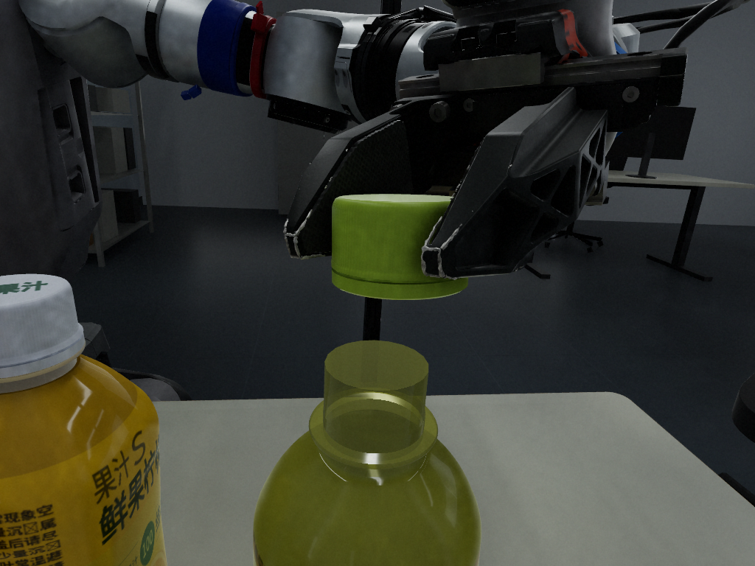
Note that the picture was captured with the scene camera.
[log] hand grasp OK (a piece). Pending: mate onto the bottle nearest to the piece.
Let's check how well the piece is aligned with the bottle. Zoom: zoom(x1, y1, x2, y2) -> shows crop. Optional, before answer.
zoom(200, 190, 530, 520)
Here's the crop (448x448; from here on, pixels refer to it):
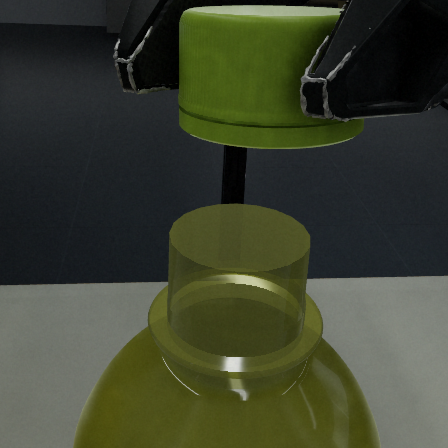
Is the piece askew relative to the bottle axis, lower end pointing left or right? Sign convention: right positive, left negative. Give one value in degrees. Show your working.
Lower end at (270, 125)
10 mm back along its center line: (272, 63)
If it were straight, that would be at (275, 64)
The difference has a component of 3.1 px left
At about 6.4 px/mm, that's 3.1 / 6.4 = 0.5 mm
Its tail end leans asin(0.5 / 10) = 3° that way, so its lower end points right
Final answer: 3
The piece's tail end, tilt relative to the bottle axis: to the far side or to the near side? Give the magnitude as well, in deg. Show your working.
Lower end at (270, 125)
10 mm back along its center line: (272, 63)
If it were straight, that would be at (275, 64)
The difference has a component of 1.2 px to the far side
At about 1.42 px/mm, that's 1.2 / 1.42 = 0.8 mm
Its tail end leans asin(0.8 / 10) = 5° that way, so its lower end points to the near side
Final answer: 5° to the far side
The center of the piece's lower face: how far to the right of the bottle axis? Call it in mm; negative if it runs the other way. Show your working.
Lower end at (270, 125), bottle at (240, 234)
Gap along the axis ≈ 20.2 mm
Pushed straight on, it lands at (262, 236)
Its miss has a component of 22.2 px right
Scale that way ≈ 5.84 px/mm
Offset = 22.2 / 5.84 = 3.8 mm
Final answer: 3.8
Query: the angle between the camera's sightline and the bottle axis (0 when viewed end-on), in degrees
62
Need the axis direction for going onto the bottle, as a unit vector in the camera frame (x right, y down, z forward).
[-0.06, 0.95, 0.32]
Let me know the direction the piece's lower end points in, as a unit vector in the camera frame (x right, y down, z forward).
[-0.01, 0.97, 0.24]
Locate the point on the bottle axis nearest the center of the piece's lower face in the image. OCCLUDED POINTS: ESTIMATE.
(247, 122)
